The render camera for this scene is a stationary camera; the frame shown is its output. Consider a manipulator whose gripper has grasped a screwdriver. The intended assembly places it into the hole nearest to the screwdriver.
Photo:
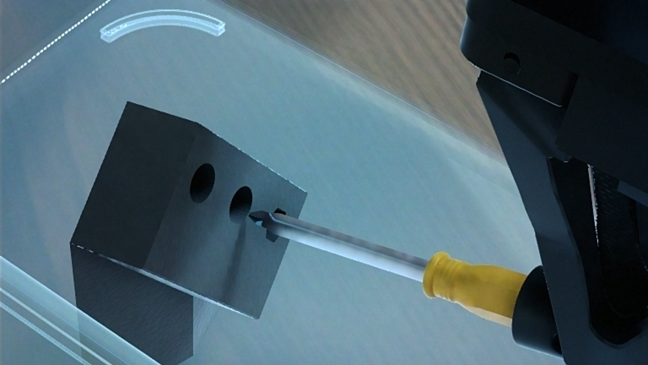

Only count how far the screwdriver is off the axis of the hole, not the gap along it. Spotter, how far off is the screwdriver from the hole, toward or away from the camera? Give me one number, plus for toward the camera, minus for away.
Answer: -3.0 mm
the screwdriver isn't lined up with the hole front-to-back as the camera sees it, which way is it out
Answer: back, away from the camera
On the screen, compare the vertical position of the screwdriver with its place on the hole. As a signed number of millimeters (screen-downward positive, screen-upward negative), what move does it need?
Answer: -1.5 mm
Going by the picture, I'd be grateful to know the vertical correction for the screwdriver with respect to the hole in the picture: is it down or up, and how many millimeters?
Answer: Up, 1.5 mm
